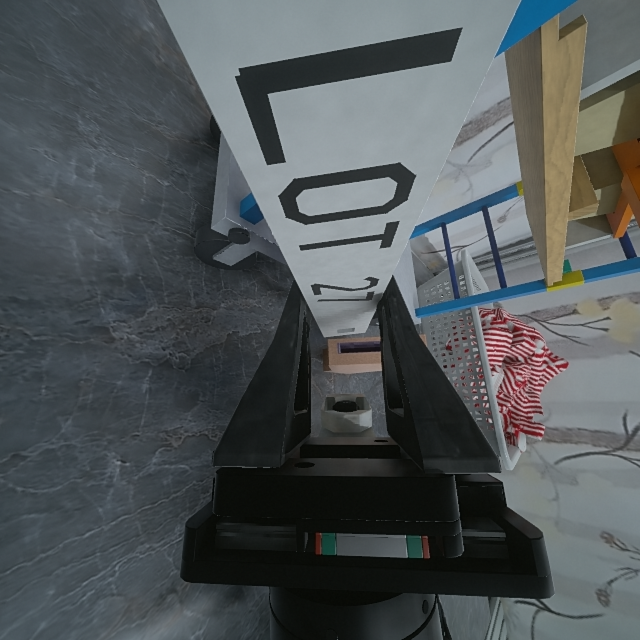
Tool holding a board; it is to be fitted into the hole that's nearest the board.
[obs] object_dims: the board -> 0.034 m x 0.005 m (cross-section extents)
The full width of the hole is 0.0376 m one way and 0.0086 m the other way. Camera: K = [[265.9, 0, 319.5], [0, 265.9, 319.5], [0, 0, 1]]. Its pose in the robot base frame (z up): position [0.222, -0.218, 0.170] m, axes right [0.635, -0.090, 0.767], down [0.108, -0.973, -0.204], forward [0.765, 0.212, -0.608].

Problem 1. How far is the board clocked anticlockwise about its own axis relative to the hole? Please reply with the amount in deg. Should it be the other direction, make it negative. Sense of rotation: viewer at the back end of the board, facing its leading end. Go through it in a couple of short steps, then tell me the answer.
Across its leading end, its midline runs from (323, 334) to (364, 329)
Matched to the hole, that would run from (323, 333) to (365, 331)
So it's rolled about 4° anticlockwise
Final answer: 4

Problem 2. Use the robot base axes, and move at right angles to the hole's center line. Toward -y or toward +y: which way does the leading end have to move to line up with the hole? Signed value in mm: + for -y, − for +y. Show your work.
Move to the right ≈ 14.2 mm, along [0.55, -0.08, 0.83]
Move toward the bottom of the picture ≈ 10.8 mm, along [-0.12, -0.99, -0.02]
y: 14.2 × -0.08 + 10.8 × -0.99 = -11.8 mm
Final answer: 11.8

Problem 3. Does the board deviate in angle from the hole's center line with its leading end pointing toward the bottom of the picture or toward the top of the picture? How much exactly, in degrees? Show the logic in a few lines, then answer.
Leading end at (344, 332)
50 mm back along its center line: (344, 319)
If it were straight, that would be at (342, 313)
The difference has a component of 5.9 px toward the bottom of the picture
At about 1.49 px/mm, that's 5.9 / 1.49 = 4.0 mm
Its back end leans asin(4.0 / 50) = 5° that way, so its leading end points toward the top of the picture
Final answer: up, 5°

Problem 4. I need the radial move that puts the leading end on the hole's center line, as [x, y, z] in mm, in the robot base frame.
[6.5, -11.9, 11.6]

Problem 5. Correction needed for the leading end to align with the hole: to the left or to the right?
right

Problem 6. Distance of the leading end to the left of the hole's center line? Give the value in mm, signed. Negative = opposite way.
14.2

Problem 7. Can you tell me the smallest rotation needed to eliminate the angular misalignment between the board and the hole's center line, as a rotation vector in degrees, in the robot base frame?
[-3, -1, -4]

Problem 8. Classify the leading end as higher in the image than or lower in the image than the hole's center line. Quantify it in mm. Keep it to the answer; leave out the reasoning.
higher, 10.8 mm

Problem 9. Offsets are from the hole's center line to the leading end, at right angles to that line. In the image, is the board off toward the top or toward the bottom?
Top

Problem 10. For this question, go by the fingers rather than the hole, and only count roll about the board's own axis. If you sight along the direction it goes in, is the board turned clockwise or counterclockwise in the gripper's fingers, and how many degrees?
Counterclockwise, 5 degrees

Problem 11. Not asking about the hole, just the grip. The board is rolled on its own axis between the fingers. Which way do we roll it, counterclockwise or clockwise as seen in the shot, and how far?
Clockwise, 5°
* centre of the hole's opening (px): (361, 347)
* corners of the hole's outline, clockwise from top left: (339, 343), (384, 341), (385, 351), (339, 353)
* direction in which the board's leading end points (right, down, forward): [0.09, 0.21, 0.97]
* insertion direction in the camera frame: [0.11, 0.29, 0.95]

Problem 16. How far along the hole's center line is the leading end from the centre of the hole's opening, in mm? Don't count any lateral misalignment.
Can't tell exactly from nearly end-on: roughly 0 to 15 mm. A look from the side would help.
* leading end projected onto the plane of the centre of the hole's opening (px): (344, 335)
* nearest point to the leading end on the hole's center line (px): (362, 344)
